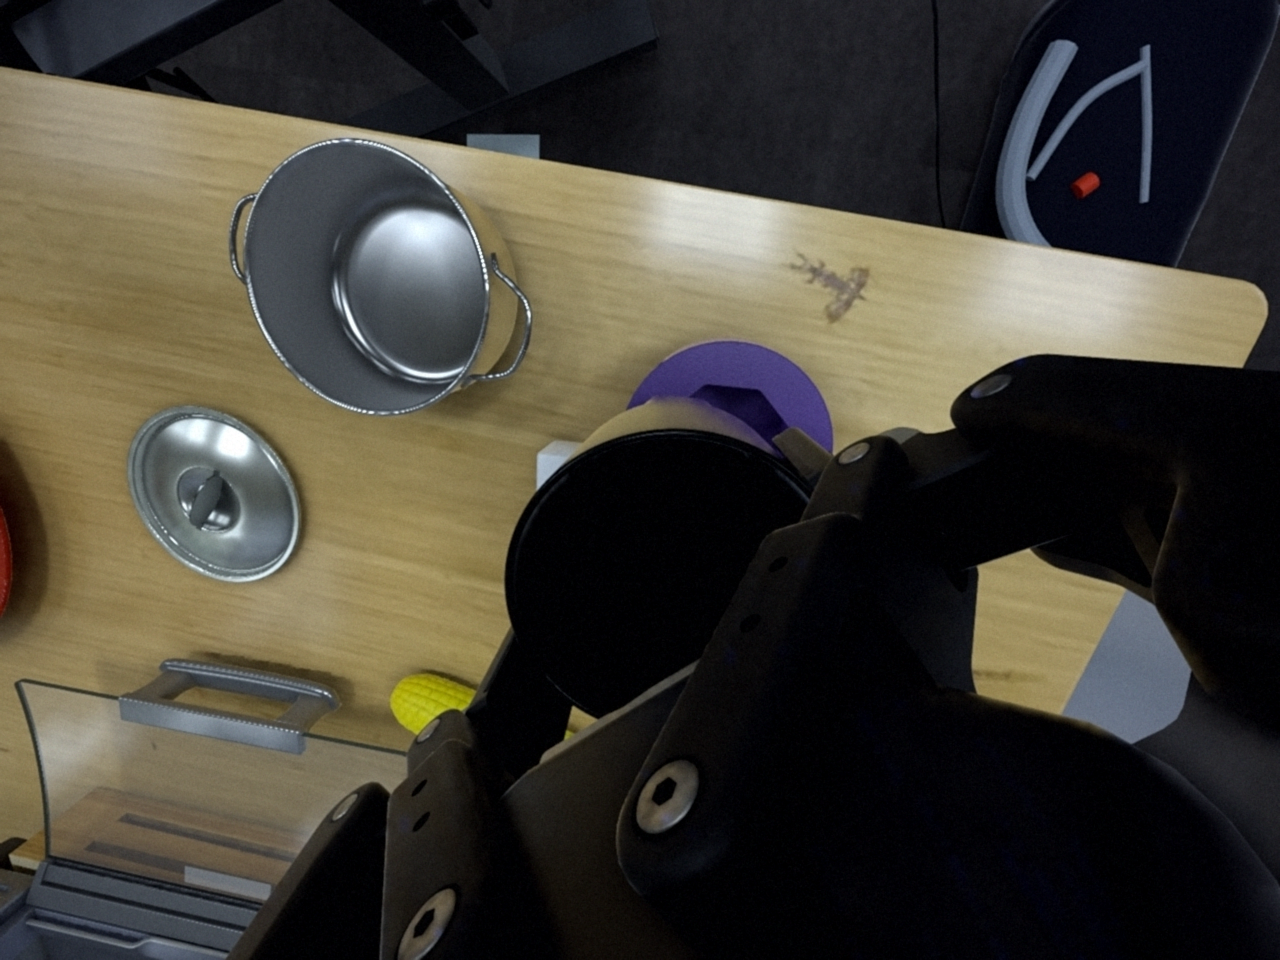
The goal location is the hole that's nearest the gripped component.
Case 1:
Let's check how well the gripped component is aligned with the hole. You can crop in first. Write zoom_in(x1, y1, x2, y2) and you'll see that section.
zoom_in(510, 260, 890, 640)
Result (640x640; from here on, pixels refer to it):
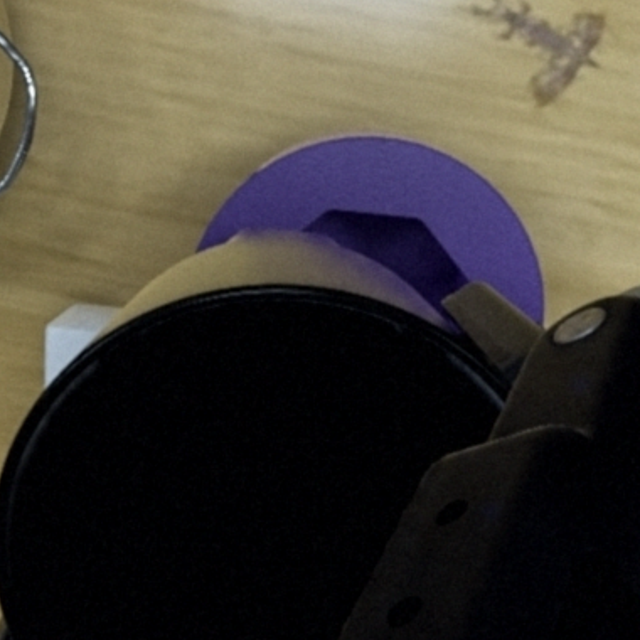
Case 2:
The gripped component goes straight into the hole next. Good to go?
Not yet. Swing the gripped component's back end 4° left, pivoting on its leading end. Shift the gripped component 22 mm right and 3 mm down in the image. Then push it straight in.
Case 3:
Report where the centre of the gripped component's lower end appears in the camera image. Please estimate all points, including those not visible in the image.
(276, 324)
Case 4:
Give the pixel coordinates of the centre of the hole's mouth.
(359, 319)
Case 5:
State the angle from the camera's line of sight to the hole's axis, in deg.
14°
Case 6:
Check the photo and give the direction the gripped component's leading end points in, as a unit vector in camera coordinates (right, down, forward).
[0.06, -0.30, 0.95]
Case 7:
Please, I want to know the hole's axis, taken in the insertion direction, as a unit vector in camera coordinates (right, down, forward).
[0.13, -0.29, 0.95]
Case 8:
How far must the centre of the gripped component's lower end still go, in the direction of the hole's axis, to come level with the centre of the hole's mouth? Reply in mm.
Hard to tell from nearly end-on: probably 14 to 41 mm. A side view would settle it.
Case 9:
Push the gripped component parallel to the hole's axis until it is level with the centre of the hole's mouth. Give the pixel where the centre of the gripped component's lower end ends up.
(281, 307)
